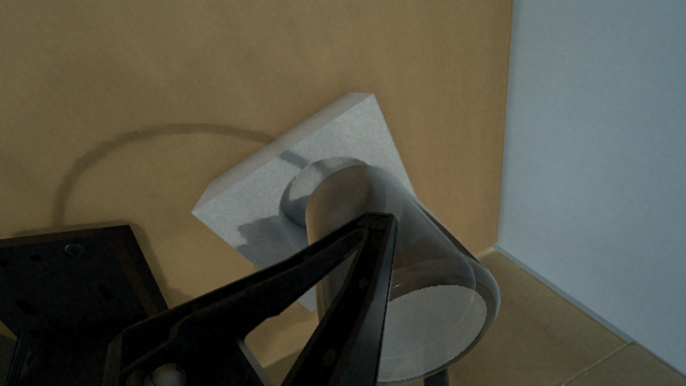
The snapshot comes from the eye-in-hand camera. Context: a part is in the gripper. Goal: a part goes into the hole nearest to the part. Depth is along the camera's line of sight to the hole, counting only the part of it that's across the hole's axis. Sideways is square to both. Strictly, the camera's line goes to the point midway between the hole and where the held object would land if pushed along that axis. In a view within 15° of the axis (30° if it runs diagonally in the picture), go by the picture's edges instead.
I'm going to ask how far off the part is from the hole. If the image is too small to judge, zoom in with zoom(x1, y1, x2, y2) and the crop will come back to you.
zoom(220, 30, 530, 340)
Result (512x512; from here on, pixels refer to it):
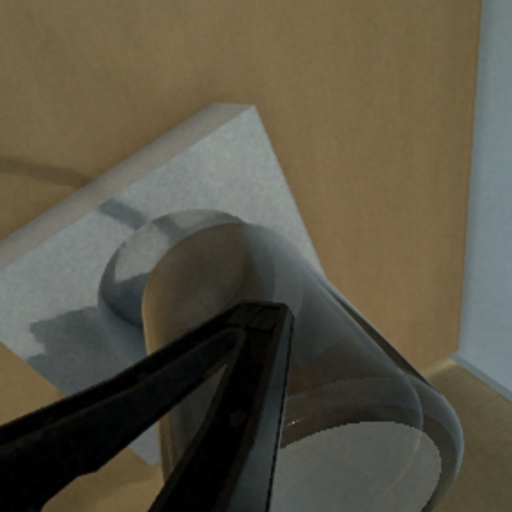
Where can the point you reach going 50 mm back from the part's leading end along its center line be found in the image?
(270, 390)
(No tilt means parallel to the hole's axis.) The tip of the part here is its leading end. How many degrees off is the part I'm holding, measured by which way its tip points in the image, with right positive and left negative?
5°
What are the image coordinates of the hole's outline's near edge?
(144, 224)
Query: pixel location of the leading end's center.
(228, 304)
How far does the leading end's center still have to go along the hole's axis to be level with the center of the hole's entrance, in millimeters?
4.3 mm
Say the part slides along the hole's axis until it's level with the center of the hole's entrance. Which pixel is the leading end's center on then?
(224, 299)
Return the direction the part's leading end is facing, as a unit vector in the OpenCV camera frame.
[-0.19, -0.43, 0.88]
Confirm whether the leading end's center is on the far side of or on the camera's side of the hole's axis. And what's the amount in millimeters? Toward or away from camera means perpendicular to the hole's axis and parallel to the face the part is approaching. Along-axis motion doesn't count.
Far side, 9.6 mm
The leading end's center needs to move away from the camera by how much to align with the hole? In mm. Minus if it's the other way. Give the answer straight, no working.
-9.6
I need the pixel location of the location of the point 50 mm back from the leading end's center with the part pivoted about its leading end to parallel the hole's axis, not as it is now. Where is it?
(286, 386)
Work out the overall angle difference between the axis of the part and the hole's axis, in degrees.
6 degrees
